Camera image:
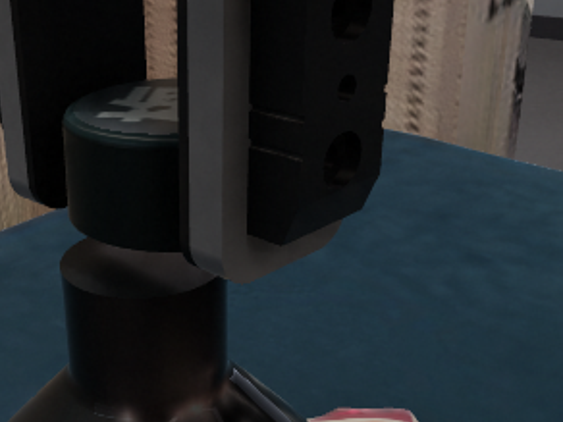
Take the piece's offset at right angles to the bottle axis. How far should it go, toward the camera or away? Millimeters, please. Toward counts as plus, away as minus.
-2.4 mm
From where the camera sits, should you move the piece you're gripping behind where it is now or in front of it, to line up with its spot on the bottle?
Behind
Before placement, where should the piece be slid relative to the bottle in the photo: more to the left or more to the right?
It should be slid more to the left.
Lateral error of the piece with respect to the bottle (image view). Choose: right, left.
Right
